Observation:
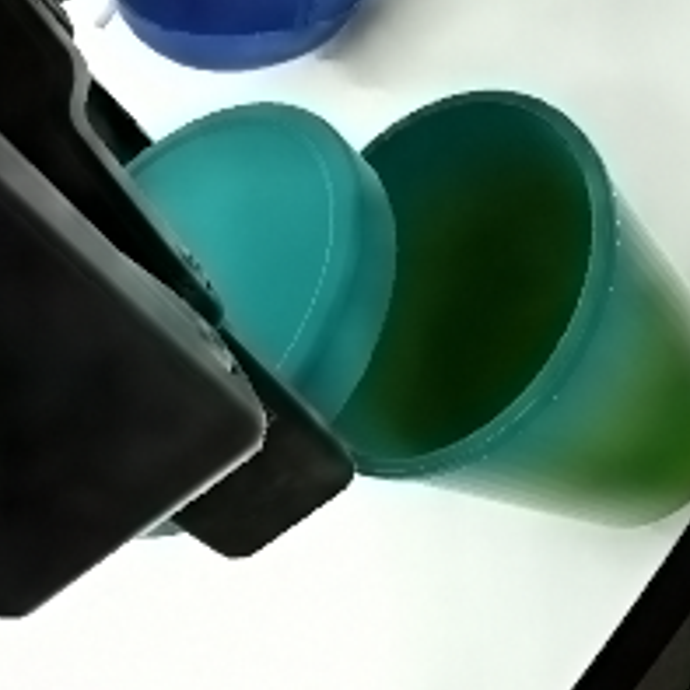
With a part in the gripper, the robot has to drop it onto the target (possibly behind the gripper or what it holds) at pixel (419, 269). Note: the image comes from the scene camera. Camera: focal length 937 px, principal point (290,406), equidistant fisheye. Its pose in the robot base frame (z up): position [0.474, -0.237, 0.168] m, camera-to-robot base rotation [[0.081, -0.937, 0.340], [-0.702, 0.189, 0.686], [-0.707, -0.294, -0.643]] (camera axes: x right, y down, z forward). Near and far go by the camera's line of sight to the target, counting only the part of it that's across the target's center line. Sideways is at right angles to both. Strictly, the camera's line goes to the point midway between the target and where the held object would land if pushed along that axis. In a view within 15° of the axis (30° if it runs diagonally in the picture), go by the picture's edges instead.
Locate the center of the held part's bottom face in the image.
(199,320)
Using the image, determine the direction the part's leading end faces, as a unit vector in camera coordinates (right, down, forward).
[0.58, 0.40, 0.71]
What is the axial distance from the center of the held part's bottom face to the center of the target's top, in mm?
20 mm
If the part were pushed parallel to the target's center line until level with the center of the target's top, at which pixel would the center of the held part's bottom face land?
(290,362)
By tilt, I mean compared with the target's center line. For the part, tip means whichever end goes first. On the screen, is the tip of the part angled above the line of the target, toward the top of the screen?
No
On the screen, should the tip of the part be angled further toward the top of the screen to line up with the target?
Yes
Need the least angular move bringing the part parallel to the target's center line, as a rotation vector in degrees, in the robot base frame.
[-9, -5, 0]
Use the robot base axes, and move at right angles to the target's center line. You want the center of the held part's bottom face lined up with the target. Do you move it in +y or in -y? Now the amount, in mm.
-y, 28 mm
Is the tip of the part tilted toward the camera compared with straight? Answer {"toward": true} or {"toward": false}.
{"toward": false}
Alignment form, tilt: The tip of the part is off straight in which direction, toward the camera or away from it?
The tip is off straight by 4° away from the camera.
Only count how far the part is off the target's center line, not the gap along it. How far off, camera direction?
17 mm too far from the camera.
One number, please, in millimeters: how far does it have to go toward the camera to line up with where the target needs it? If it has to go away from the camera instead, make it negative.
+17 mm
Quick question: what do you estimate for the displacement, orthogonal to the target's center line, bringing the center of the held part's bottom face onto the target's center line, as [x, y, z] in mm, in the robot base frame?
[9.2, -27.6, 0.0]
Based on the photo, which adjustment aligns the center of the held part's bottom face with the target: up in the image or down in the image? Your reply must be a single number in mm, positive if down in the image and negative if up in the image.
-23
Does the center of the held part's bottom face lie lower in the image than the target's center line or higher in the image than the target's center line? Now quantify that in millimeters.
Lower, 23 mm
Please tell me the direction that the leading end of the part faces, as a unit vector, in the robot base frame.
[-0.09, 0.15, -0.98]
